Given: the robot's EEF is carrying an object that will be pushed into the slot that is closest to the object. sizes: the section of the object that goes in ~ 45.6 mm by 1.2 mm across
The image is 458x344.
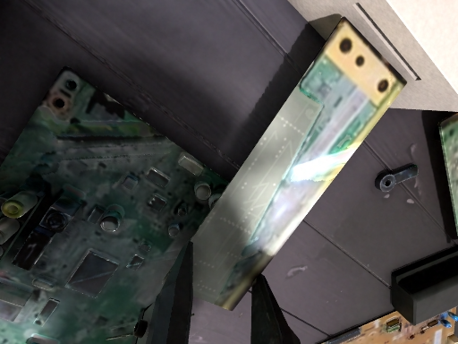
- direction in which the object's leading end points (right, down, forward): [0.55, -0.82, -0.17]
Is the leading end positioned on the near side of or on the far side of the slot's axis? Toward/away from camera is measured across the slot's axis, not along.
far side
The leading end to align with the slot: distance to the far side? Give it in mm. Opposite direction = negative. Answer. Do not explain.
-4.1
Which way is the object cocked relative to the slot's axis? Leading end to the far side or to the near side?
near side
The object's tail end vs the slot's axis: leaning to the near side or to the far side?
far side
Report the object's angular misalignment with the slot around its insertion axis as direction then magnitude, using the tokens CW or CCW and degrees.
CCW 1.9
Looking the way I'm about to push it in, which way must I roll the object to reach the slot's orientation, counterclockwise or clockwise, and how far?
Clockwise, 1.9°.
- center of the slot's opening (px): (389, 44)
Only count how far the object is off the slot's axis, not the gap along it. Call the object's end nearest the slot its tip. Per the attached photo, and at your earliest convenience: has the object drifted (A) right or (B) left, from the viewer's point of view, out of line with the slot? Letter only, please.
B
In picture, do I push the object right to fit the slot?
Yes
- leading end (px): (377, 50)
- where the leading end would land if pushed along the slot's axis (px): (380, 46)
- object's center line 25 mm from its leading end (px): (342, 99)
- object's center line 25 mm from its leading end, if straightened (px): (343, 98)
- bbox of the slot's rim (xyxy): [352, 2, 421, 80]
